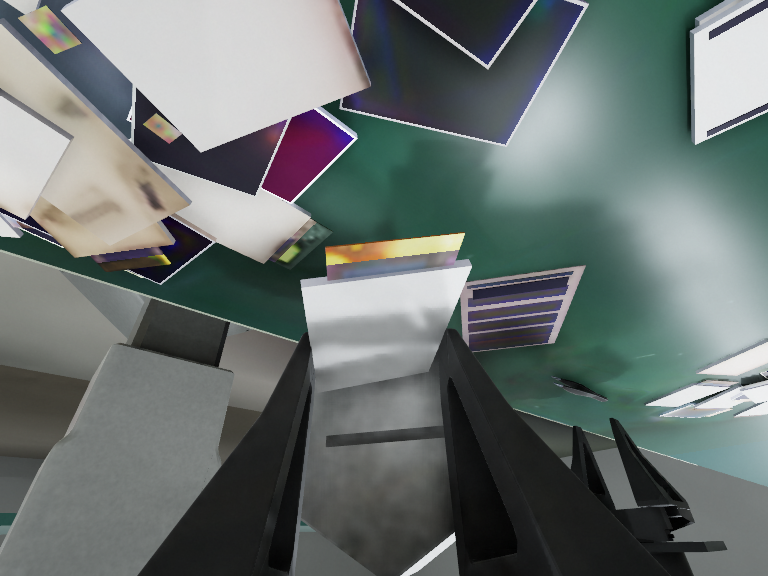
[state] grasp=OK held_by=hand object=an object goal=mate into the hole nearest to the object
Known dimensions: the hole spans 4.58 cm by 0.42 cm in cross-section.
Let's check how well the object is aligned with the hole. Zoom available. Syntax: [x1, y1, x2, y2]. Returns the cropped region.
[220, 140, 610, 530]
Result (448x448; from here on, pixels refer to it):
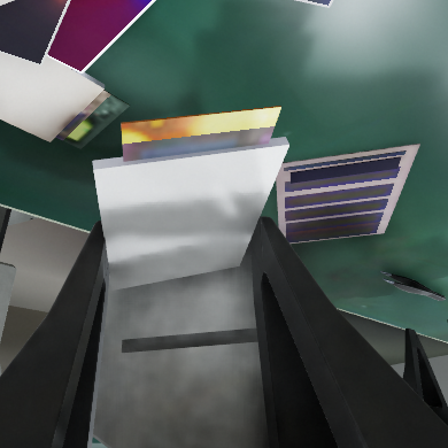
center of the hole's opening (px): (188, 340)
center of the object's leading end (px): (177, 274)
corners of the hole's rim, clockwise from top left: (122, 339), (258, 327), (260, 341), (121, 353)
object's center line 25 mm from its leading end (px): (183, 238)
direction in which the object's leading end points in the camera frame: [-0.09, 0.62, 0.78]
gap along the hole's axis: 7.0 mm
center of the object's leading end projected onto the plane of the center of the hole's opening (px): (181, 281)
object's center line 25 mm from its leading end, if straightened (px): (156, 243)

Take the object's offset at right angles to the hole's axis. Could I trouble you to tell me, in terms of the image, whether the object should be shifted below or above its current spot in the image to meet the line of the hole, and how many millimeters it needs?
Below, 19.8 mm

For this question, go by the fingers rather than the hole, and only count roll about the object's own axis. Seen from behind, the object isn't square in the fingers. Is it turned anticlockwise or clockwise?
anticlockwise

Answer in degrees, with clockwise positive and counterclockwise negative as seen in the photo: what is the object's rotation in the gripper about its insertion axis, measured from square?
-11.5°

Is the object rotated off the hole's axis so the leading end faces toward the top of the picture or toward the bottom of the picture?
down

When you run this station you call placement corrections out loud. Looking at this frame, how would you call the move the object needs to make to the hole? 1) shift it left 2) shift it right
2

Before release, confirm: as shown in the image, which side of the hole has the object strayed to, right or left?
Left

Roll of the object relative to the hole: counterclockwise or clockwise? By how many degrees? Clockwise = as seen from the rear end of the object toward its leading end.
12.0° counterclockwise

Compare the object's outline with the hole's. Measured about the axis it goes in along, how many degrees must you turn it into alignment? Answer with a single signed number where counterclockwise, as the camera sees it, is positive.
-12.0 degrees

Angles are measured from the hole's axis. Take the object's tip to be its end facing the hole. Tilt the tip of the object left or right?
Right
